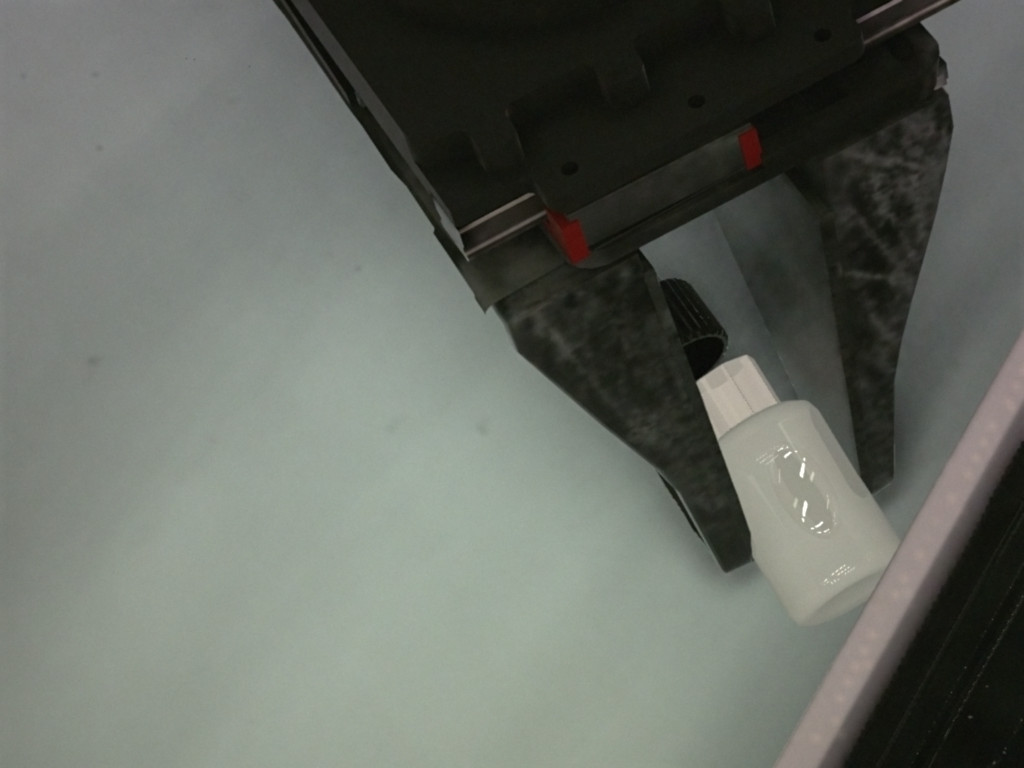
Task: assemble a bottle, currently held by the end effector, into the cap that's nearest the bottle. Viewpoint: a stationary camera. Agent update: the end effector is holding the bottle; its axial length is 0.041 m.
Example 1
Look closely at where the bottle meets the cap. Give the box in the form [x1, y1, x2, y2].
[430, 210, 900, 680]
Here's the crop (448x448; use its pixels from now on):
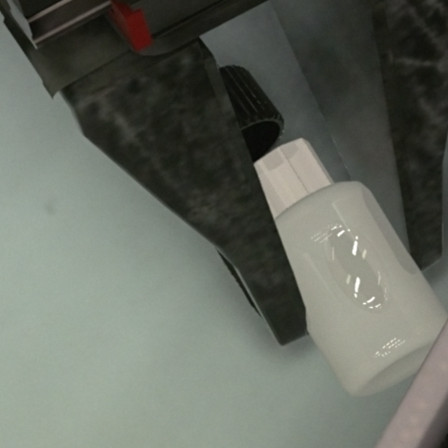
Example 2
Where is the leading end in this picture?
(276, 159)
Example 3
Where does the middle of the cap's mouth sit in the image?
(245, 147)
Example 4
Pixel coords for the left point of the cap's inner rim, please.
(211, 171)
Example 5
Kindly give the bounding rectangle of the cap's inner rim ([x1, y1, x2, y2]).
[210, 121, 279, 174]
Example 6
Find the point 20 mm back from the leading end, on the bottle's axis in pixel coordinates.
(338, 259)
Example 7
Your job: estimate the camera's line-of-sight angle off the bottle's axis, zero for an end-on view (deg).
75.1
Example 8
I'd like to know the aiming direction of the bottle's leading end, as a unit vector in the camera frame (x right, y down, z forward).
[-0.49, -0.82, 0.28]
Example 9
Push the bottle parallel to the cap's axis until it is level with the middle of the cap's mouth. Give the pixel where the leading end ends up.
(249, 120)
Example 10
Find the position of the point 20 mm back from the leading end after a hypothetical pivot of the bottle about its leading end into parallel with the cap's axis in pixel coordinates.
(341, 251)
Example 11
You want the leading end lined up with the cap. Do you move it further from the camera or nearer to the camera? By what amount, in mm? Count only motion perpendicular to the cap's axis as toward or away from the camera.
7.9 mm further
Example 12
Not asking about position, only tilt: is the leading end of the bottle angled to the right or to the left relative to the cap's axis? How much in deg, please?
2.9 degrees right
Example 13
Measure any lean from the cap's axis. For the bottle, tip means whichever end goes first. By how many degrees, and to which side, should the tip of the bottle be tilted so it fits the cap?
2.9° to the left
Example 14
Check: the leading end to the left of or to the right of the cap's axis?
Right
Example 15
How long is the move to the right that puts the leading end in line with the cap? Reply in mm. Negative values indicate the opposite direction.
-3.2
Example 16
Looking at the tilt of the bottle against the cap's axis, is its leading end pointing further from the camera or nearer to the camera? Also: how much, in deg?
8.8 degrees nearer
